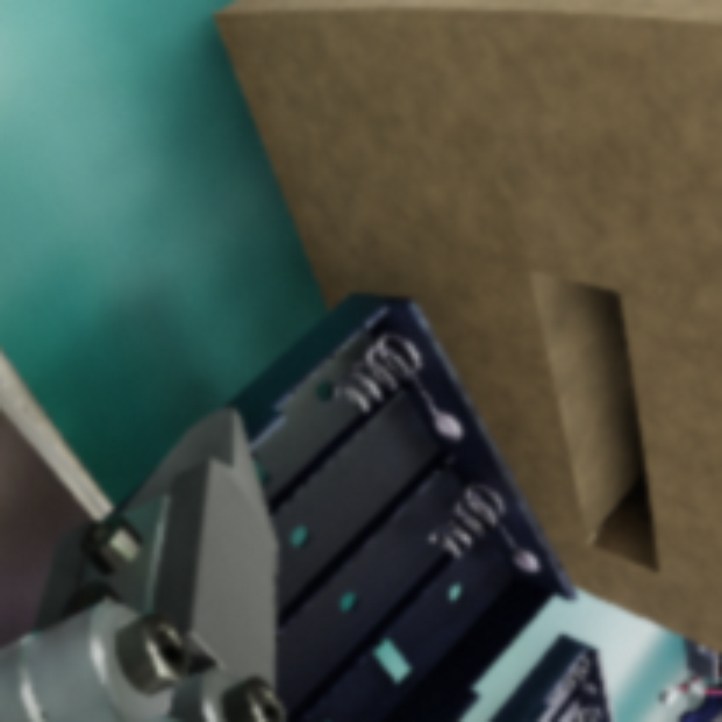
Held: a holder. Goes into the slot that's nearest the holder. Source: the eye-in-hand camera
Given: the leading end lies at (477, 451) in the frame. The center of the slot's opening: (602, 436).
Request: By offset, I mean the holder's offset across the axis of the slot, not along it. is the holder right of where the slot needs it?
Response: no

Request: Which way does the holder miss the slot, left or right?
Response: left

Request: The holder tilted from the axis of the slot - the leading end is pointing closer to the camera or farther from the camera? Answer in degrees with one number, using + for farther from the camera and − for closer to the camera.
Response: -6

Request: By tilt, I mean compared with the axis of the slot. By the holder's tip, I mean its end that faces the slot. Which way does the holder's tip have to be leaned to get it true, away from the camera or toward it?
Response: Away

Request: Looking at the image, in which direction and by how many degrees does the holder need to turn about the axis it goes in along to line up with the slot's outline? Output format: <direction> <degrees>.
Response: clockwise 13

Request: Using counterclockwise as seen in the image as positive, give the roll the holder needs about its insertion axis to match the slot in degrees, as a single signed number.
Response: -13
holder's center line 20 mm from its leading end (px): (392, 539)
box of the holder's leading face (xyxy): [354, 288, 582, 594]
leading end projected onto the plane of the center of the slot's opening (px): (545, 379)
